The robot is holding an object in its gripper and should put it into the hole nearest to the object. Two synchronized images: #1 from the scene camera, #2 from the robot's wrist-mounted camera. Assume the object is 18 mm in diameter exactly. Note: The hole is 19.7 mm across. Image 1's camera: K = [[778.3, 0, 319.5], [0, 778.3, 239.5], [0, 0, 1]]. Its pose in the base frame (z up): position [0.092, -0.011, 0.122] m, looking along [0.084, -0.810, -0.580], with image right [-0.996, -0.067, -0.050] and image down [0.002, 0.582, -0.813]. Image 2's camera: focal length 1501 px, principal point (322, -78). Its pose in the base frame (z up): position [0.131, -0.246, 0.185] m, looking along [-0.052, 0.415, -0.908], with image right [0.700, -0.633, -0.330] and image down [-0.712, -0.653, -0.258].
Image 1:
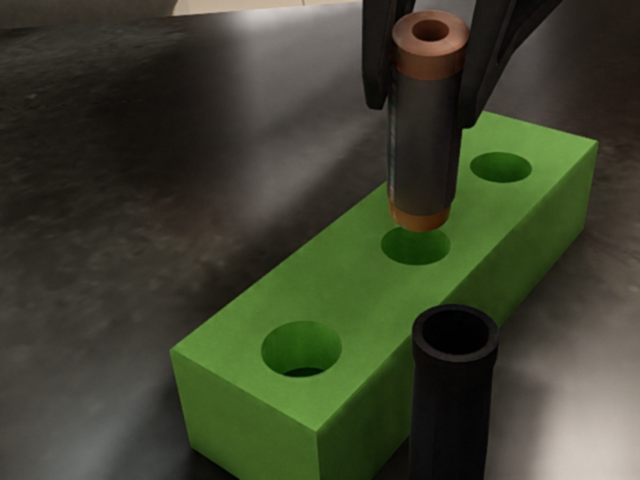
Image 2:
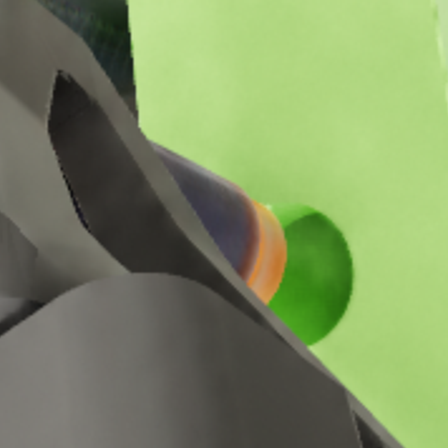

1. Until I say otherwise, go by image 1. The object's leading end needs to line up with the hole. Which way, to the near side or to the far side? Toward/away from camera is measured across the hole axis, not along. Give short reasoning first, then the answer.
Image 1: leading end at (419, 210), hole at (415, 244)
Image 2: leading end at (232, 262), hole at (283, 276)
Let g be the gap along the axis, d the offset away from image 1's camera, and s the offset to the right in image 1
s ≈ 0.9 mm
In image 1 it looks 9.2 mm out along the axis: 0.81 g + 0.59 d = 9.2
In image 2 it looks 6.7 mm out along the axis: 0.36 g - 0.68 d + 0.65 s = 6.7
Solving: g = 12.9 mm, d = -2.2 mm
Final answer: Far side

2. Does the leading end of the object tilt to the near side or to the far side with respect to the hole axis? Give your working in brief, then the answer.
If it were straight, the object would be seen about 57° from end-on
It's seen about 42° from end-on
Its back end leans 57 - 42 = 15° to the near side, so its leading end points to the far side
Final answer: Far side

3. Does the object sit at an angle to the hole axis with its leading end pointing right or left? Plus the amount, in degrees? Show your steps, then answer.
Leading end at (419, 210)
50 mm back along its center line: (428, 59)
If it were straight, that would be at (424, 31)
The difference has a component of 4.6 px right
At about 4.44 px/mm, that's 4.6 / 4.44 = 1.0 mm
Its back end leans asin(1.0 / 50) = 1° that way, so its leading end points left
Final answer: 1° left
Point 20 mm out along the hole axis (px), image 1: (417, 183)
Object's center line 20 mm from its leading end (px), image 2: (141, 222)
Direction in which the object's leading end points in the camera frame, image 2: [0.49, 0.41, 0.77]
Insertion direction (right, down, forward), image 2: [0.33, 0.26, 0.91]
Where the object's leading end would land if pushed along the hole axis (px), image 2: (269, 267)
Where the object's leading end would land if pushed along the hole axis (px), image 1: (418, 249)

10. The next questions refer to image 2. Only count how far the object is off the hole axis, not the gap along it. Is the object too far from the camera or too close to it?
Too far from the camera, by 2.2 mm.

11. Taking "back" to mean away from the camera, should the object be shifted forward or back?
forward

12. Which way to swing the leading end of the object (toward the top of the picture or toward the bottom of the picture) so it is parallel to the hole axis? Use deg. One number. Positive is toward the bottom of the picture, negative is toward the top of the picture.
-9
